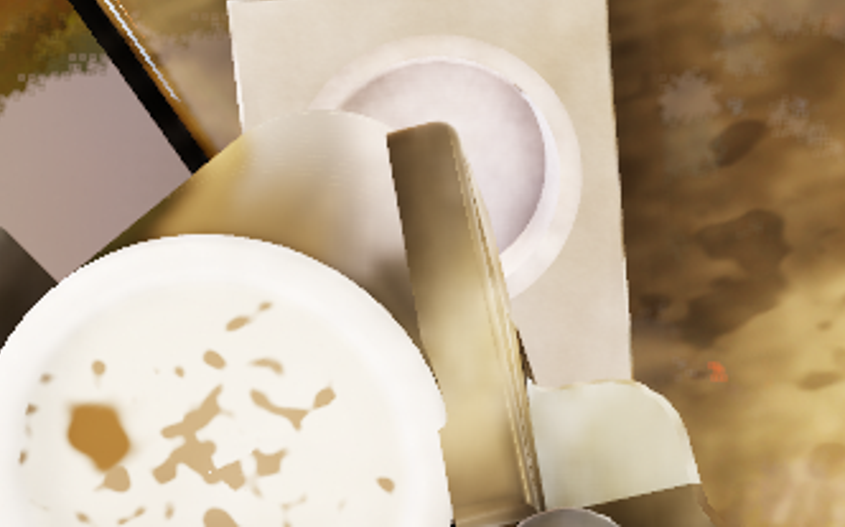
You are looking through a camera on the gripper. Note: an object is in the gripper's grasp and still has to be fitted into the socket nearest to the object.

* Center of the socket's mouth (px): (436, 179)
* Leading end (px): (325, 243)
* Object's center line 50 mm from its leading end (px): (274, 337)
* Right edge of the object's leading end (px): (462, 244)
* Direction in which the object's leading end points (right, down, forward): [0.05, -0.12, 0.99]
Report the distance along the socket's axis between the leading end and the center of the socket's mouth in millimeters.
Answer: Hard to tell from nearly end-on: probably 18 to 42 mm. A look from the side would help.
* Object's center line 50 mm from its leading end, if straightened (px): (336, 348)
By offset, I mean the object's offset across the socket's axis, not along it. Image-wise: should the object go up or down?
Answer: Up
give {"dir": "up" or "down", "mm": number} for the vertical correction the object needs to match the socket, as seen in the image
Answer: {"dir": "up", "mm": 4.6}
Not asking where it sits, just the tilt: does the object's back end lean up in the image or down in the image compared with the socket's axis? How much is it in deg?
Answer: Up, 2 deg
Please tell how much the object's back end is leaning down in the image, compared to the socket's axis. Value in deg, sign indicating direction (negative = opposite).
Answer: -2
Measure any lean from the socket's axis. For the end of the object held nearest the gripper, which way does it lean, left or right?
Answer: left
